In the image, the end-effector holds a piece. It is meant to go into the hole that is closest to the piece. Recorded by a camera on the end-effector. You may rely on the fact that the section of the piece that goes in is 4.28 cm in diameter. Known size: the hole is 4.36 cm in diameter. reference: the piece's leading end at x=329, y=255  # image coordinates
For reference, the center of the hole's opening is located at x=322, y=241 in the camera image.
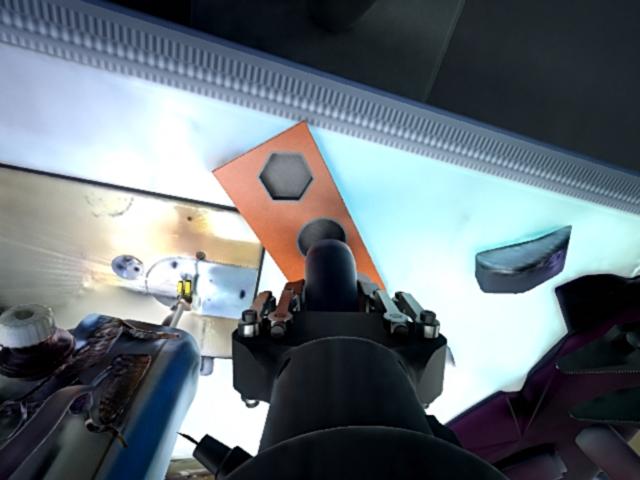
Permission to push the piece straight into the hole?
No. Swing the piece's back end 9.0 degrees right and 8.8 degrees closer to the camera, pivoting on its leading end. Move the piece 2.7 mm left and 10.5 mm closer to the camera. Then guide it straight in.
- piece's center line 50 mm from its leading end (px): x=331, y=299
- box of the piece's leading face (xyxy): [307, 238, 351, 271]
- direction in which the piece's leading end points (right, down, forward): [0.00, -0.61, 0.79]
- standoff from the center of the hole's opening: 11.3 mm
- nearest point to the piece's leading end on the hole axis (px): x=323, y=246
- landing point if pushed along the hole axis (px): x=327, y=249
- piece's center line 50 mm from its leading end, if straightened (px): x=339, y=289
